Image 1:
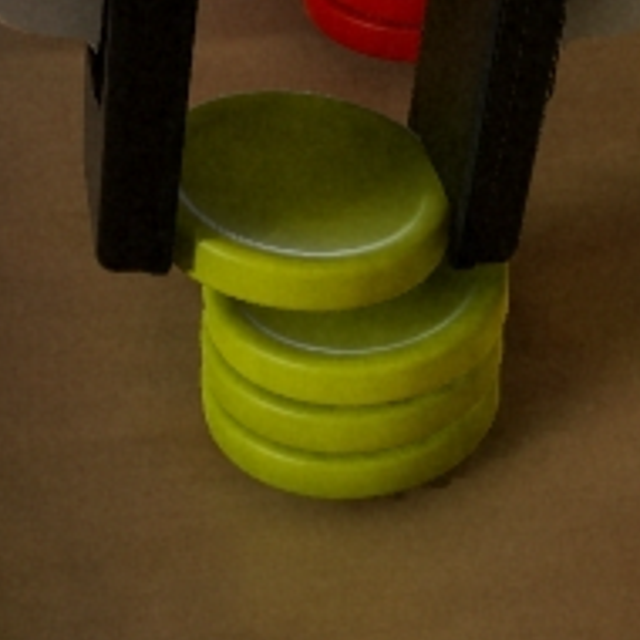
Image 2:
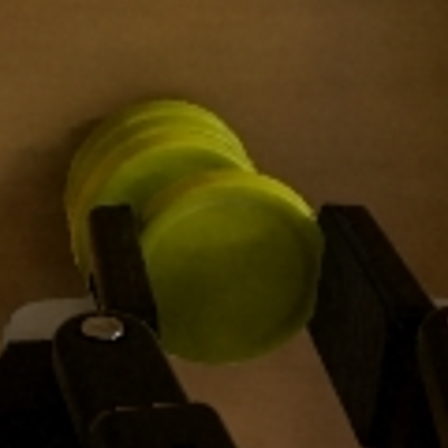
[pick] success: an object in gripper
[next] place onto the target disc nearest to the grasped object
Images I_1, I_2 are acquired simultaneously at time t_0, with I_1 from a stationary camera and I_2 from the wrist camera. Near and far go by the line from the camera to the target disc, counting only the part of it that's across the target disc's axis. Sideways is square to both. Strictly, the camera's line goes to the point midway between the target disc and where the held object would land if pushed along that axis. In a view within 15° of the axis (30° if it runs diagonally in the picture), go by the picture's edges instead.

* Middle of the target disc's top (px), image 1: (355, 266)
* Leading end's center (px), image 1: (295, 218)
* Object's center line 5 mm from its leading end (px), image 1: (300, 179)
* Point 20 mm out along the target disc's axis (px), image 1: (344, 111)
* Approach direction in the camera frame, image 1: [-0.01, 0.74, 0.67]
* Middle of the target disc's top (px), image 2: (175, 237)
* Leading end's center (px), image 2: (220, 262)
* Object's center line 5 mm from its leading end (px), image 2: (225, 277)
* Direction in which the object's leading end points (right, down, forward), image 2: [-0.04, -0.48, 0.88]
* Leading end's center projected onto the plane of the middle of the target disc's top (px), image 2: (208, 246)
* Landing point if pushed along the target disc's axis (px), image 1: (299, 262)
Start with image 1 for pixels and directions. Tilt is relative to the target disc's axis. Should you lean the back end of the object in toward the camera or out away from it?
toward
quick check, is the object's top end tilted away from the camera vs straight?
yes
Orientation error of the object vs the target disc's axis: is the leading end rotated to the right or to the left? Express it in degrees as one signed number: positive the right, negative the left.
-10
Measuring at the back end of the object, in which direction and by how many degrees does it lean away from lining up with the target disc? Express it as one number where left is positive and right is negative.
-10°
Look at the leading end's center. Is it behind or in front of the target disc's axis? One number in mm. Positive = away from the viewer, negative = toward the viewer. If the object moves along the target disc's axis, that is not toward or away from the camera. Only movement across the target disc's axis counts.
1.3
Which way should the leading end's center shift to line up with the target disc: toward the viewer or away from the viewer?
Toward
